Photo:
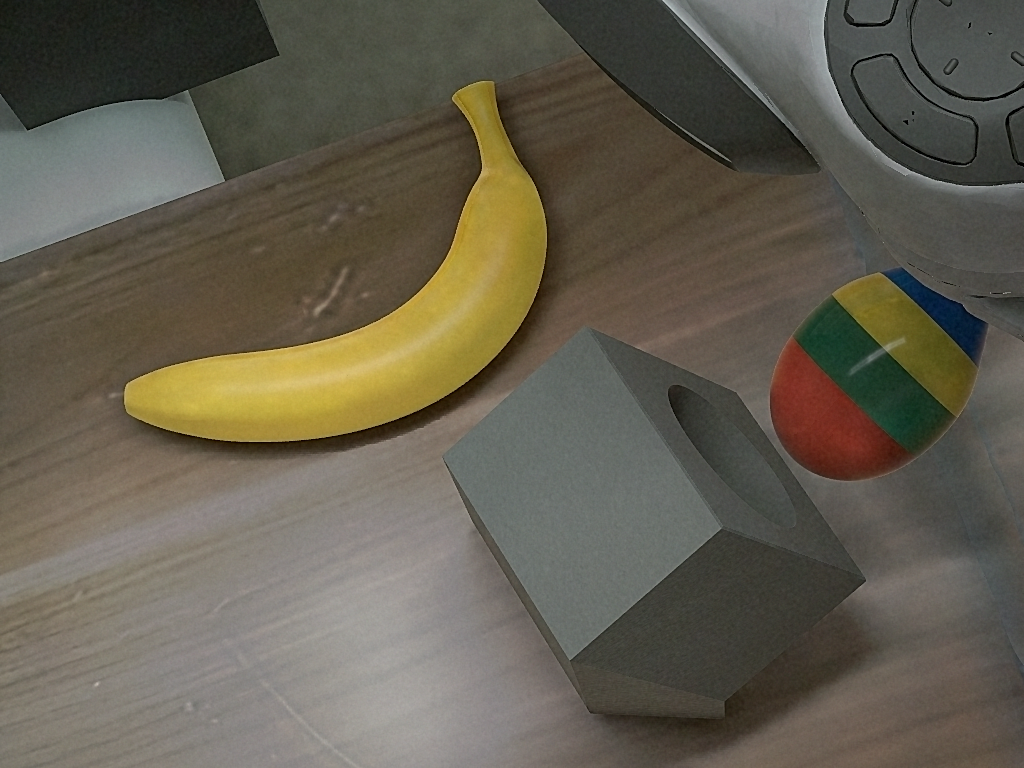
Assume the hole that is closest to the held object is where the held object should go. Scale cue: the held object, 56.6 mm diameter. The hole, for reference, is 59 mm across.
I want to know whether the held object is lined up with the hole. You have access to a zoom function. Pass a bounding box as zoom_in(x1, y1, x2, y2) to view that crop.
zoom_in(584, 220, 1024, 660)
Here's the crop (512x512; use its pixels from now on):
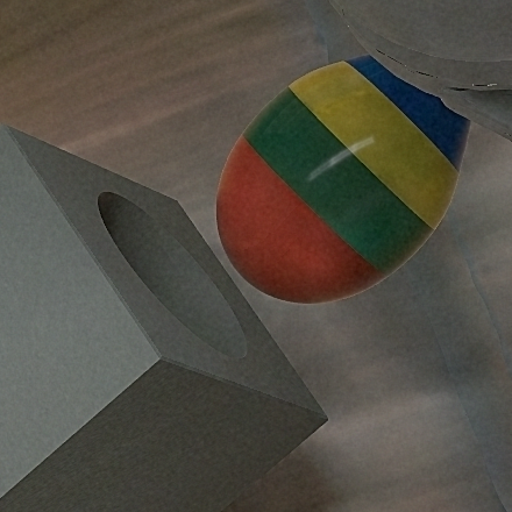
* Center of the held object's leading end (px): (243, 278)
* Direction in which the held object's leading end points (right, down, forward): [-0.69, 0.72, 0.09]
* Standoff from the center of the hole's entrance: 13.8 mm
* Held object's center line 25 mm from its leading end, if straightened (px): (311, 219)
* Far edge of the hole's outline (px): (193, 257)
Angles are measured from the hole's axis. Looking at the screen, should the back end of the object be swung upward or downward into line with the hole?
downward
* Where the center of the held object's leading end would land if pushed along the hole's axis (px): (206, 310)
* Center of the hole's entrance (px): (172, 274)
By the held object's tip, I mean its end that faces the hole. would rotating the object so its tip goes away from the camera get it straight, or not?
yes
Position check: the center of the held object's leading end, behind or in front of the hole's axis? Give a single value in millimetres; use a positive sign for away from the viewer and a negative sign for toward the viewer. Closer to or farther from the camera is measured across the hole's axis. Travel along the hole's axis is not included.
1.2
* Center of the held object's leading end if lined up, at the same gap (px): (209, 241)
